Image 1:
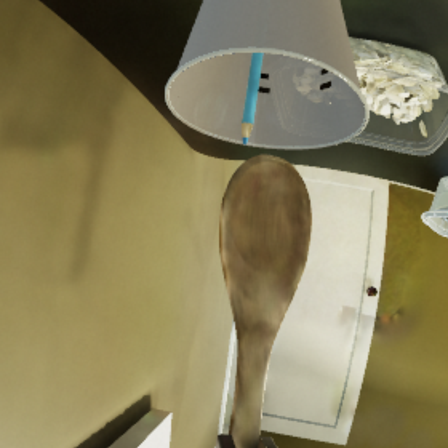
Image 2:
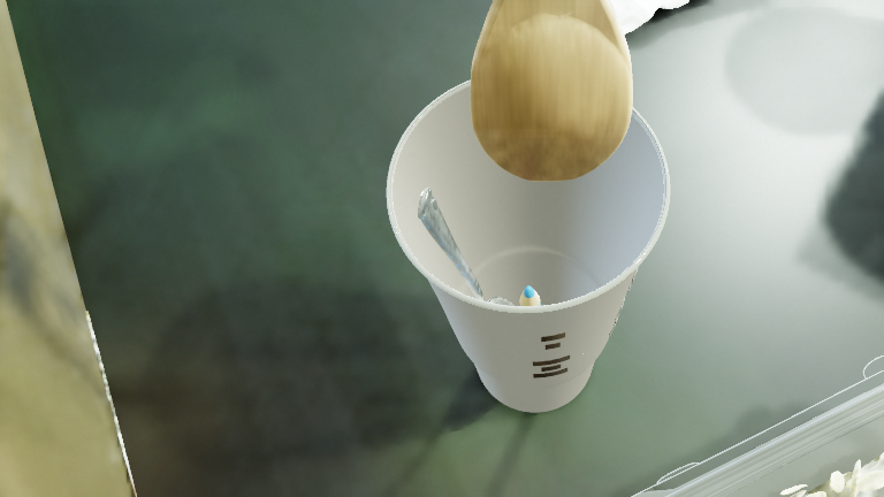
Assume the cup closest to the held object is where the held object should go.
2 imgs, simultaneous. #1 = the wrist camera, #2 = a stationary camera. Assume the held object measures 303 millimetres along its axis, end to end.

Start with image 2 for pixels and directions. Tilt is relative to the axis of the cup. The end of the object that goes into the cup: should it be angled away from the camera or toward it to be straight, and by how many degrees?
Away from the camera, 8°

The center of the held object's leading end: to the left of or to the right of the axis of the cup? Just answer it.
right

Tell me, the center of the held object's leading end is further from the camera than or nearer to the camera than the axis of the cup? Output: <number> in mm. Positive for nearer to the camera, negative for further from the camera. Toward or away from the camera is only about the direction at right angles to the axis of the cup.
11

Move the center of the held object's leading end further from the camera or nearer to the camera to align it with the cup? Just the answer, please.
further

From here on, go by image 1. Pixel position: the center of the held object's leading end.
(272, 157)

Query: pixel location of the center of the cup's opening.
(266, 110)

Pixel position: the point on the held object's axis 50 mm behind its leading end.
(267, 248)

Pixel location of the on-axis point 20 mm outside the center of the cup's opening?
(263, 144)

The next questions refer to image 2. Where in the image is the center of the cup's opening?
(525, 181)

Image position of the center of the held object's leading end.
(550, 176)

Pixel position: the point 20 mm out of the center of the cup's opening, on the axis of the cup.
(524, 150)

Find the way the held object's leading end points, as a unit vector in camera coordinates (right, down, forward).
[0.09, 0.57, 0.81]

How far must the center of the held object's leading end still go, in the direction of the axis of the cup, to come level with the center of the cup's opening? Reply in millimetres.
21 mm

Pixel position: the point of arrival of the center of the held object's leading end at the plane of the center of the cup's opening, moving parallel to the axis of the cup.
(550, 208)

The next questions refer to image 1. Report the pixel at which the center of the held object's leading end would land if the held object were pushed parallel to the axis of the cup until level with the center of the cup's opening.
(275, 123)
